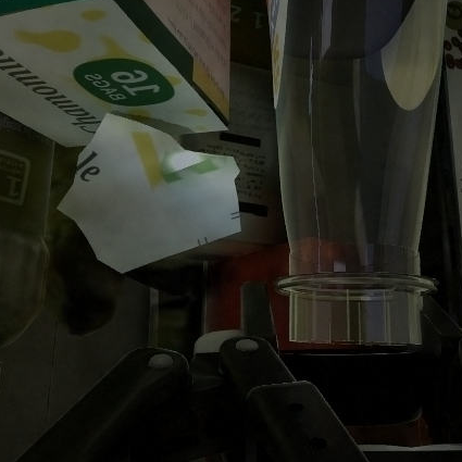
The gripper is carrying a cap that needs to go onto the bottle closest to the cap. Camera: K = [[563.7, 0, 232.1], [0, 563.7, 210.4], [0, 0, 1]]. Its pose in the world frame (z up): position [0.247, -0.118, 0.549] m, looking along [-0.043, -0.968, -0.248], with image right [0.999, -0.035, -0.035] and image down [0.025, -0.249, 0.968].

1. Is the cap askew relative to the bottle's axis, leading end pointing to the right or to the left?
left
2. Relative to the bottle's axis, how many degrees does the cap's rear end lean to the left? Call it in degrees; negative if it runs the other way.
-1.8
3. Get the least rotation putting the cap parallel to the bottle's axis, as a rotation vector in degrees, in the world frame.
[-3, -2, 0]
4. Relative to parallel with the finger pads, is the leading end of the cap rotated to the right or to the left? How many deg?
right, 0.2 degrees
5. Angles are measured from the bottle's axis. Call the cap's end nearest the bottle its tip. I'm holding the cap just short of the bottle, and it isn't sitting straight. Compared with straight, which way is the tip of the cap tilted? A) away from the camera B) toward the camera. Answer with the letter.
B
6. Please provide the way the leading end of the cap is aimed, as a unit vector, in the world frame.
[-0.04, 0.05, -1.00]
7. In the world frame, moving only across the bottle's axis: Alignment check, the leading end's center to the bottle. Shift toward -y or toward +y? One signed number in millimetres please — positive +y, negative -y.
+1
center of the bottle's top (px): (354, 342)
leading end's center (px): (339, 350)
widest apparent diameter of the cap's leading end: 156 px
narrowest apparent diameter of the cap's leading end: 7 px
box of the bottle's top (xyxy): [289, 340, 422, 345]
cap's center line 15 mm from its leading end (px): (341, 410)
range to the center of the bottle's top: 15.6 cm
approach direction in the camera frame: [0.03, -0.97, 0.25]
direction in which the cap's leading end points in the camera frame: [-0.01, -0.98, 0.20]
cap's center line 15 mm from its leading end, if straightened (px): (339, 410)
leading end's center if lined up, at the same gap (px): (354, 351)
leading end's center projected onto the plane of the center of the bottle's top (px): (339, 342)
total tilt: 3.5 degrees
